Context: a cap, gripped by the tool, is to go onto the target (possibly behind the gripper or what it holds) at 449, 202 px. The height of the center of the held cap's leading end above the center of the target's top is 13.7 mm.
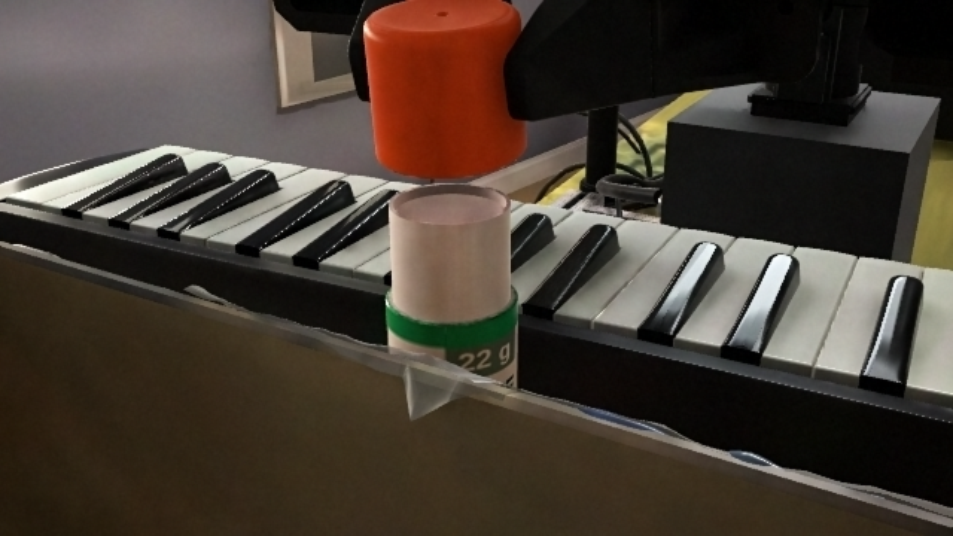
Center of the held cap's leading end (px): [451, 148]
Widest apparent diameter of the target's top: 122 px
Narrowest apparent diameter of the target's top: 42 px
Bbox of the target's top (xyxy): [388, 182, 510, 224]
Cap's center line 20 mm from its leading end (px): [442, 33]
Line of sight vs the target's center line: 70°
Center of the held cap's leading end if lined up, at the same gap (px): [448, 131]
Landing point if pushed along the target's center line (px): [452, 222]
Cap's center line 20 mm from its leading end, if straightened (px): [449, 30]
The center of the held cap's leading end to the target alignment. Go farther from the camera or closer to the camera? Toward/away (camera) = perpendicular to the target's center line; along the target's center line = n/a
Farther
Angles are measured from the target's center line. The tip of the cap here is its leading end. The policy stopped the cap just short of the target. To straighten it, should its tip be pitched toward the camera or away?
Its tip should be pitched toward the camera.
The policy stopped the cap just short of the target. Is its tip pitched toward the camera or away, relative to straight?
Its tip is pitched away from the camera.
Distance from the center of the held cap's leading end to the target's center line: 10.5 mm
